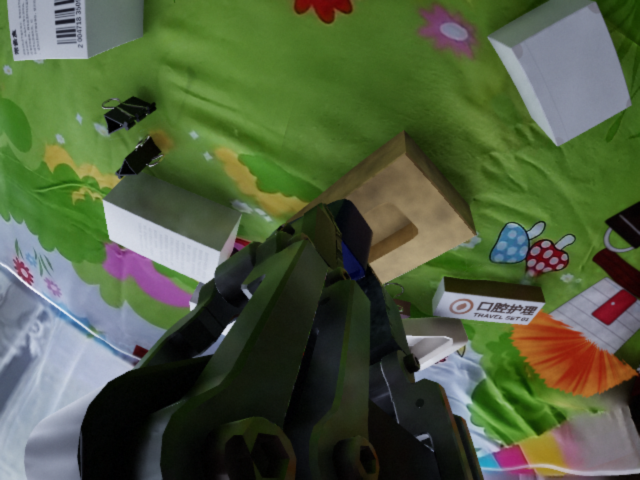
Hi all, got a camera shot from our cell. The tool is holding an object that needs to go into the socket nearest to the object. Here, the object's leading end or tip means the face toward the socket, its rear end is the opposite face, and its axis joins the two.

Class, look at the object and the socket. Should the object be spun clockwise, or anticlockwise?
anticlockwise
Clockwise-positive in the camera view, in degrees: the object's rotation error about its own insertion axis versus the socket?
10.3°
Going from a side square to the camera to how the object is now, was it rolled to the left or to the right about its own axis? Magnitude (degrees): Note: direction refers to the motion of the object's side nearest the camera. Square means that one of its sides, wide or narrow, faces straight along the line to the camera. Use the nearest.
33.4° right
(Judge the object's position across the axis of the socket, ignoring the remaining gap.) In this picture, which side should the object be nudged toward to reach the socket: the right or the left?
It should be nudged toward the right.
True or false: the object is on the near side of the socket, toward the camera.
True
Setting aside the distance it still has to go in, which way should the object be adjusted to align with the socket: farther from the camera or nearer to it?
Farther
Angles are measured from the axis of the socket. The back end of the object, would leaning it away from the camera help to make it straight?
Yes
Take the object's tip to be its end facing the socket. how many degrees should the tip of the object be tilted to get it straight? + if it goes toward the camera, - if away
+2.8°
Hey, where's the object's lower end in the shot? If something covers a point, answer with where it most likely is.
(320, 232)
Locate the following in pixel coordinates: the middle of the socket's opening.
(367, 240)
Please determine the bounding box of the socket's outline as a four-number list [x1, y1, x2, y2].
[315, 198, 422, 273]
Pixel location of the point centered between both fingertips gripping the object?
(335, 230)
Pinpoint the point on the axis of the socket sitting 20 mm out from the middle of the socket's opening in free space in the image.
(363, 269)
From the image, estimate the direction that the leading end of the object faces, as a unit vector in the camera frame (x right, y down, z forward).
[0.29, -0.62, 0.73]
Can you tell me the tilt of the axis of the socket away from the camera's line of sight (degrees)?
43.1
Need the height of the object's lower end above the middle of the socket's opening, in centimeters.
1.49
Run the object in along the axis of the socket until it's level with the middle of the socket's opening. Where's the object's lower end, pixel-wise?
(326, 212)
